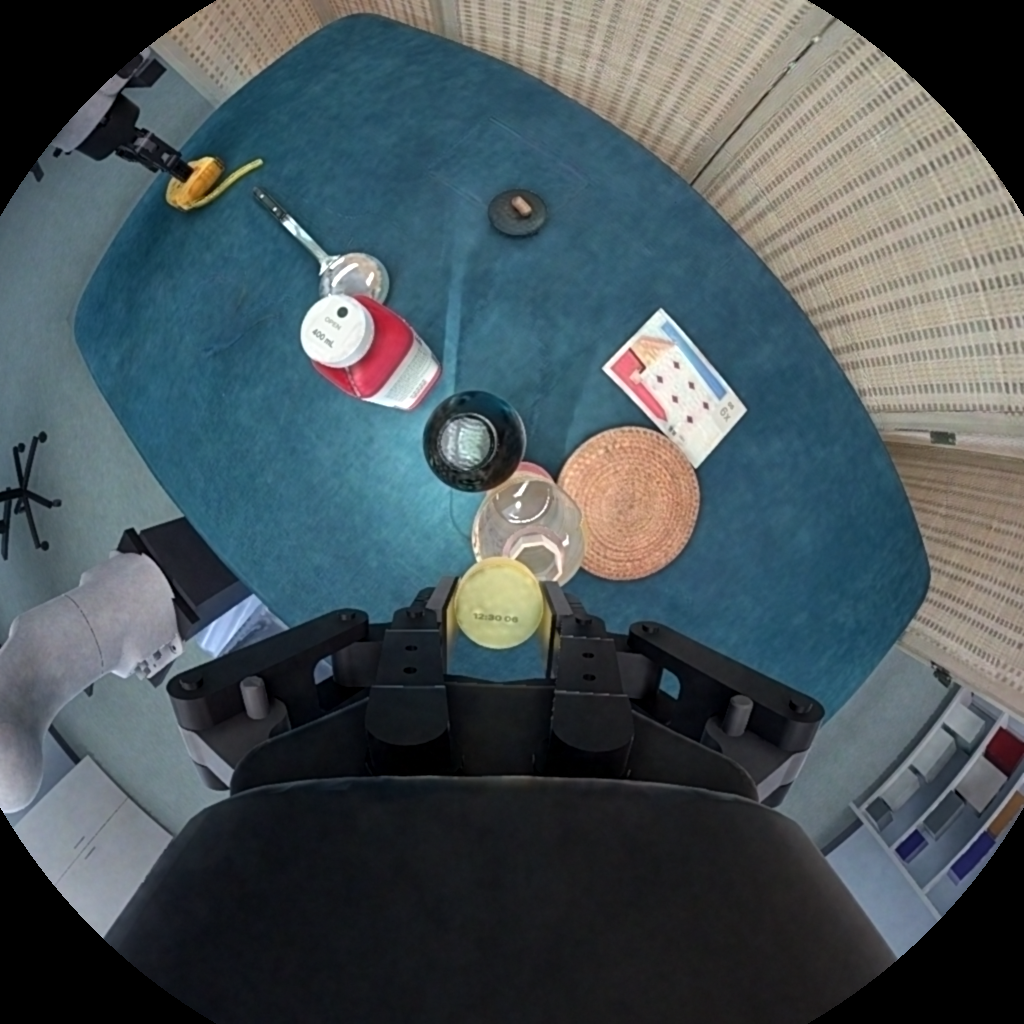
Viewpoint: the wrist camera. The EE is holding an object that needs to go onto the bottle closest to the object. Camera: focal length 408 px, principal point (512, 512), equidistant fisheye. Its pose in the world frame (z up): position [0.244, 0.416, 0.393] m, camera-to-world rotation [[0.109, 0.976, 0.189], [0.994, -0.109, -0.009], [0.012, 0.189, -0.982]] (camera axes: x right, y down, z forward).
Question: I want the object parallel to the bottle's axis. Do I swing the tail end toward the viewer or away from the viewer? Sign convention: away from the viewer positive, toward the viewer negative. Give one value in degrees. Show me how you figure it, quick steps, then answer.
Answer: If it were straight, the object would be seen about 23° from end-on
It's seen about 14° from end-on
Its tail end leans 23 - 14 = 9° toward the viewer, so its leading end points away from the viewer
Answer: +9
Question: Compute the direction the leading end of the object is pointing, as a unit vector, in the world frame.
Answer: [0.15, -0.03, -0.99]
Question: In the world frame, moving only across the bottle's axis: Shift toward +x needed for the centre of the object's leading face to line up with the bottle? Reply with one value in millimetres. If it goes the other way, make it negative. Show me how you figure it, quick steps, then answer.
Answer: Move to the right ≈ 16.2 mm, along [0.03, 1.00, 0.00]
Move away from the viewer ≈ 2.2 mm, along [1.00, -0.03, 0.00]
x: 16.2 × 0.03 + 2.2 × 1.0 = 2.7 mm
Answer: +2.7
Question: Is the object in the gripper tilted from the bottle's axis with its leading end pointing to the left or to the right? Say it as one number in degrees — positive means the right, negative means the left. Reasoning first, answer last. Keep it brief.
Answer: Leading end at (499, 596)
10 mm back along its center line: (499, 602)
If it were straight, that would be at (498, 606)
The difference has a component of 0.9 px to the right
At about 2.84 px/mm, that's 0.9 / 2.84 = 0.3 mm
Its tail end leans asin(0.3 / 10) = 2° that way, so its leading end points to the left
Answer: -2
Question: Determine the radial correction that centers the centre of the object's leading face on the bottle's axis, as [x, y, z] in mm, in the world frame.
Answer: [2.6, 16.2, 0.0]
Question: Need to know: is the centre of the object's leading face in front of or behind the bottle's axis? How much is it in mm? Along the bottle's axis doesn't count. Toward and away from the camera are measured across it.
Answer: 2.2 mm in front
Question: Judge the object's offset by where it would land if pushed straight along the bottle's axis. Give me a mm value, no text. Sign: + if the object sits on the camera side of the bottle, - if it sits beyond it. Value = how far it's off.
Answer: 2.2
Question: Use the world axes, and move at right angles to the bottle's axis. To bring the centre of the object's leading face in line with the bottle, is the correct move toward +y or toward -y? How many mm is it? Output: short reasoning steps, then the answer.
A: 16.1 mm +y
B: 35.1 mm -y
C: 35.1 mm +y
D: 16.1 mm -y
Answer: Move to the right ≈ 16.2 mm, along [0.03, 1.00, 0.00]
Move away from the viewer ≈ 2.2 mm, along [1.00, -0.03, 0.00]
y: 16.2 × 1.0 + 2.2 × -0.03 = 16.1 mm
Answer: A
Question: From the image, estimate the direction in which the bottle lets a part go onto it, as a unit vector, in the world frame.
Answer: [0.00, 0.00, -1.00]
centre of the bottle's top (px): (536, 567)
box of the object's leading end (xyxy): [458, 556, 539, 633]
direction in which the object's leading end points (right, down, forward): [-0.03, -0.04, 1.00]
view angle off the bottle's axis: 19°
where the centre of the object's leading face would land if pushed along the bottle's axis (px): (500, 565)
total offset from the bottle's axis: 16.4 mm
